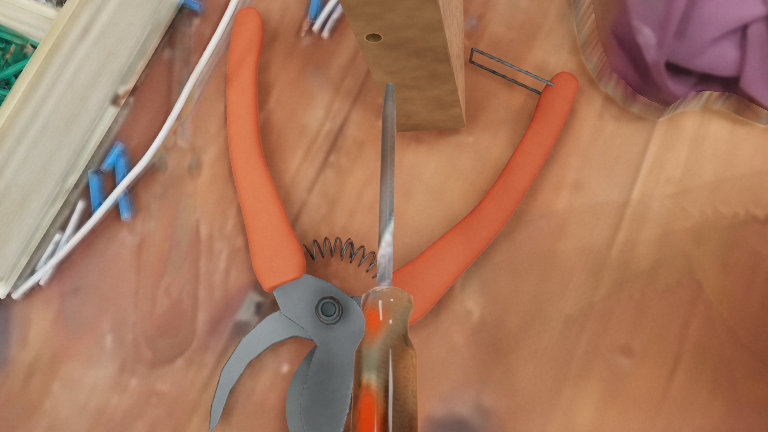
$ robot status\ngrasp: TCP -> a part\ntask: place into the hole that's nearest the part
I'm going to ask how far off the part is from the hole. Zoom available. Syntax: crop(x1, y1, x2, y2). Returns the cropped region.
crop(280, 0, 500, 220)
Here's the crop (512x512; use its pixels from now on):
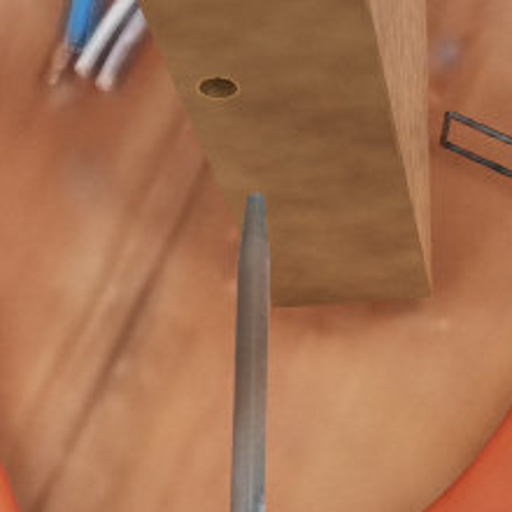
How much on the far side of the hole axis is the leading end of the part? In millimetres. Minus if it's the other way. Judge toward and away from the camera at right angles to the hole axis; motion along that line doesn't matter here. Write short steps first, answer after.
Leading end at [255, 197], hole at [218, 88]
Gap along the axis ≈ 14.8 mm
Pushed straight in, it lands at [257, 101]
Its miss has a component of 12.3 px farther from the camera
Scale that way ≈ 4.0 px/mm
Offset = 12.3 / 4.0 = 3.1 mm
Final answer: 3.1
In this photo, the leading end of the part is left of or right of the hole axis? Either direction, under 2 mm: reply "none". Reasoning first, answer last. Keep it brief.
Leading end at [255, 197], hole at [218, 88]
Gap along the axis ≈ 14.8 mm
Pushed straight in, it lands at [257, 101]
Its miss has a component of 39.2 px right
Scale that way ≈ 7.29 px/mm
Offset = 39.2 / 7.29 = 5.4 mm
Final answer: Right
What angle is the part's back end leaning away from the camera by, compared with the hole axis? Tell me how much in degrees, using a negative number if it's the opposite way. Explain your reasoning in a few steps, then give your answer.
If it were straight, the part would be seen about 61° from end-on
It's seen about 60° from end-on
Its back end leans 61 - 60 = 1° closer to the camera, so its leading end points farther from the camera
Final answer: -1
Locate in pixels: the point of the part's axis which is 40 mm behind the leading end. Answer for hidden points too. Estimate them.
[250, 474]
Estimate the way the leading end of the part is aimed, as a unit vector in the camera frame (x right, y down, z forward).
[0.02, -0.94, 0.33]
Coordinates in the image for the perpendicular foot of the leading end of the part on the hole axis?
[215, 185]
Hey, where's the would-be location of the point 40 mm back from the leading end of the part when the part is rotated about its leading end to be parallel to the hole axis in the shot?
[250, 477]
